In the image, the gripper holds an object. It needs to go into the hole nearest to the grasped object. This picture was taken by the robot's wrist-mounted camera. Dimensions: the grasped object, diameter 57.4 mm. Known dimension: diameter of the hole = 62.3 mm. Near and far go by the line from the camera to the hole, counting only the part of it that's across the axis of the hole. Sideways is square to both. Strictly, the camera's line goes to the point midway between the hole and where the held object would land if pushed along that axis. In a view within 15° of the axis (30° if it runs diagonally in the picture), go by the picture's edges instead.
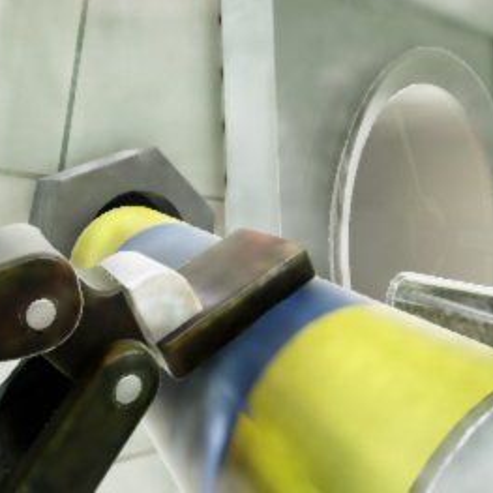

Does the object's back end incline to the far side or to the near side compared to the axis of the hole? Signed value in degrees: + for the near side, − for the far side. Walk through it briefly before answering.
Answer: Leading end at x=128, y=266
50 mm back along its center line: x=177, y=309
If it were straight, that would be at x=197, y=294
The difference has a component of 12.9 px to the near side
At about 2.18 px/mm, that's 12.9 / 2.18 = 5.9 mm
Its back end leans asin(5.9 / 50) = 7° that way, so its leading end points to the far side
So: 7
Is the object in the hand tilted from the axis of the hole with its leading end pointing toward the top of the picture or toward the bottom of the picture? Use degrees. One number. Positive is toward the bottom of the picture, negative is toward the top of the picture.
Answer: -8
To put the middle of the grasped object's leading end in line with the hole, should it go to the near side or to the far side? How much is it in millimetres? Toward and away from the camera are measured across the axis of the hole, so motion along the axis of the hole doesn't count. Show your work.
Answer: Leading end at x=128, y=266, hole at x=139, y=253
Gap along the axis ≈ 6.0 mm
Pushed straight in, it lands at x=122, y=263
Its miss has a component of 13.1 px to the near side
Scale that way ≈ 1.73 px/mm
Offset = 13.1 / 1.73 = 7.6 mm
So: far side, 7.6 mm
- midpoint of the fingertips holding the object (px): x=326, y=349
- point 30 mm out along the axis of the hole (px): x=175, y=264
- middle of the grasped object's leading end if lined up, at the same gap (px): x=146, y=255
